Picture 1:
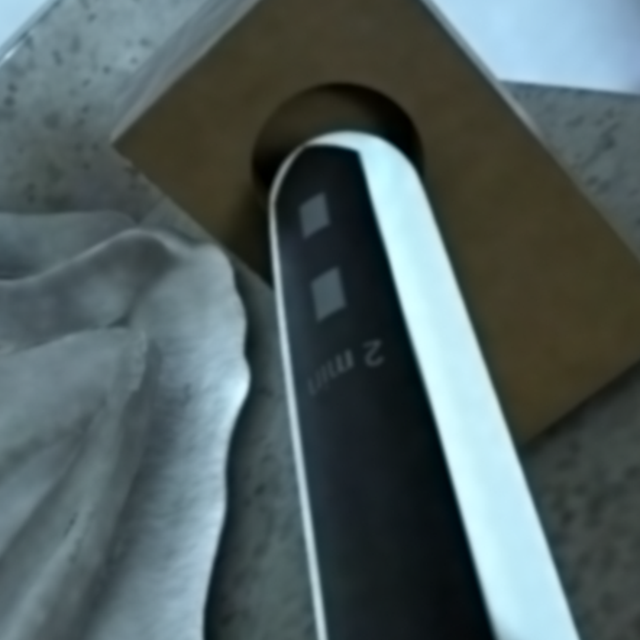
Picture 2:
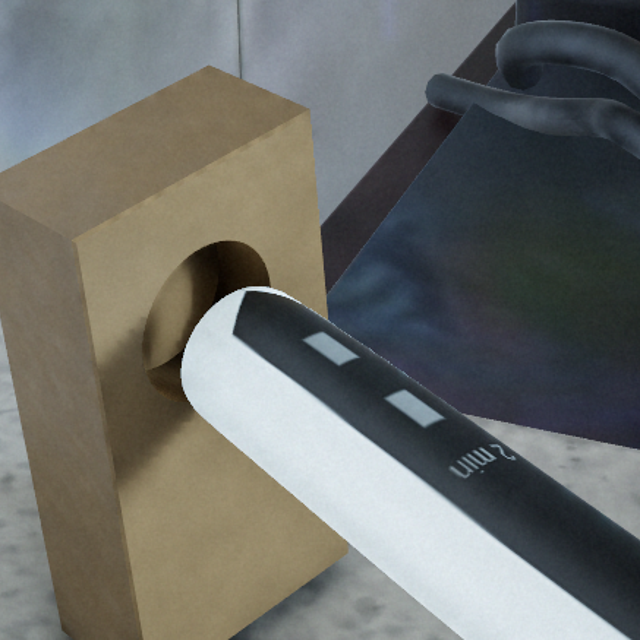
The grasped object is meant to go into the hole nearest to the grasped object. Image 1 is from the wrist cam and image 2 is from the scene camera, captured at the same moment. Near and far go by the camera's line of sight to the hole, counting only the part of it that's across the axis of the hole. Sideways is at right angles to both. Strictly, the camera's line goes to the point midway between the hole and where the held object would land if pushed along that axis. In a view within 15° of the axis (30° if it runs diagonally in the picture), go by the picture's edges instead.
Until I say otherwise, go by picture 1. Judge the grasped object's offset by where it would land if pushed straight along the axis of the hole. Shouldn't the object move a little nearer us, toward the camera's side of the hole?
Yes

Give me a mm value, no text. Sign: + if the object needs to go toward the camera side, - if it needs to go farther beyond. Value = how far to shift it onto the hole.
1.6

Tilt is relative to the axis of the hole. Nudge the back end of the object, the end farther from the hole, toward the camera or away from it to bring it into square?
Toward the camera
